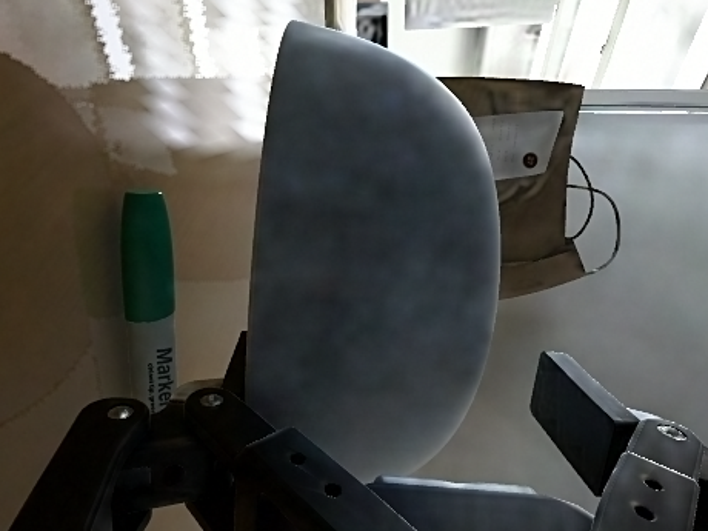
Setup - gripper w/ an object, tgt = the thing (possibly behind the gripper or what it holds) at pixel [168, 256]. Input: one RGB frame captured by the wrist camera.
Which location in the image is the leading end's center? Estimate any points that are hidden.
(278, 264)
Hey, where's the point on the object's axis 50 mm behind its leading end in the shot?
(404, 274)
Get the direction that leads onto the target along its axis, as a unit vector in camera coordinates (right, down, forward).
[-0.98, -0.07, 0.18]
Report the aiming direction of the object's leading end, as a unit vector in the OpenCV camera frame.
[-1.00, -0.08, 0.02]
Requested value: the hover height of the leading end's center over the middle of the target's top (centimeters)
4.70 cm
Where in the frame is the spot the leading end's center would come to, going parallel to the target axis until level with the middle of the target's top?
(168, 256)
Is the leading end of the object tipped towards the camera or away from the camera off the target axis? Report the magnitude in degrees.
Towards, 9°
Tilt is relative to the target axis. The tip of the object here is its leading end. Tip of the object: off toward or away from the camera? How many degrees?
Toward, 9°
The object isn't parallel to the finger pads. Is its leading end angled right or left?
Left
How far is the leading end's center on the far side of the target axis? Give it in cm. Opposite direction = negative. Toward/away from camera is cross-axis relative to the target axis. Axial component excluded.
-0.01
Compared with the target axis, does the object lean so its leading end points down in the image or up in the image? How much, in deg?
0°
